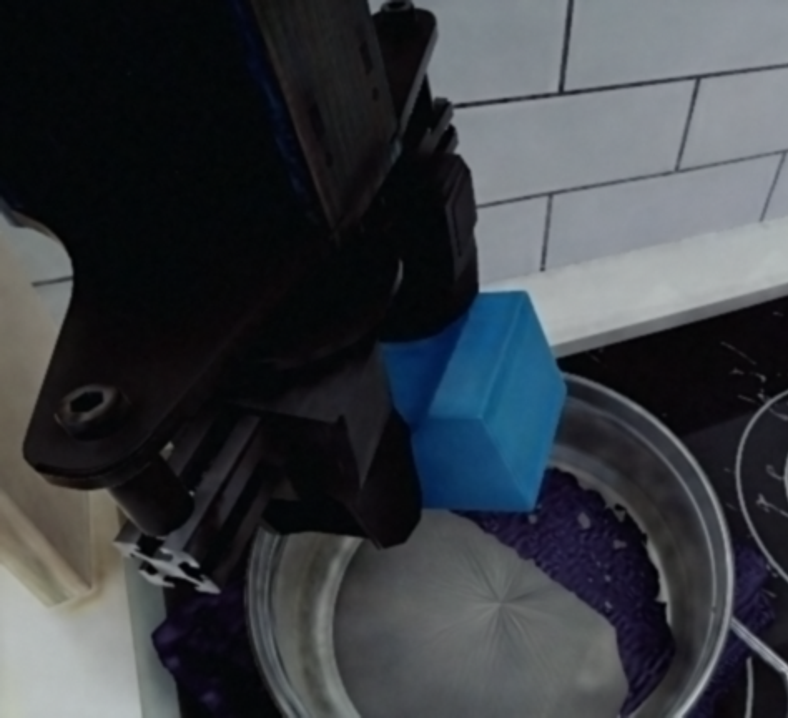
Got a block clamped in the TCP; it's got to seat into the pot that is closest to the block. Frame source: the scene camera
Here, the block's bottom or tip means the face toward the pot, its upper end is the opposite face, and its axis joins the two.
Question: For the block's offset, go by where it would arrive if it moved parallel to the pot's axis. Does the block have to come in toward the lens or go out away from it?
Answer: in

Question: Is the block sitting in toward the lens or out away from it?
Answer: out

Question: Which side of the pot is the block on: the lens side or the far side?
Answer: the far side

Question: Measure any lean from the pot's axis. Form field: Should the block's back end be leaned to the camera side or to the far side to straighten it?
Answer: The back end should be leaned 6° to the camera side.

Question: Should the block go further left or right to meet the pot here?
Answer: right

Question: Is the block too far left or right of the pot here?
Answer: left

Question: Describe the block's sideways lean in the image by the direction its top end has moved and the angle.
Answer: Left, 20°

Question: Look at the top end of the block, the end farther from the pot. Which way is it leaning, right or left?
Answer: Left
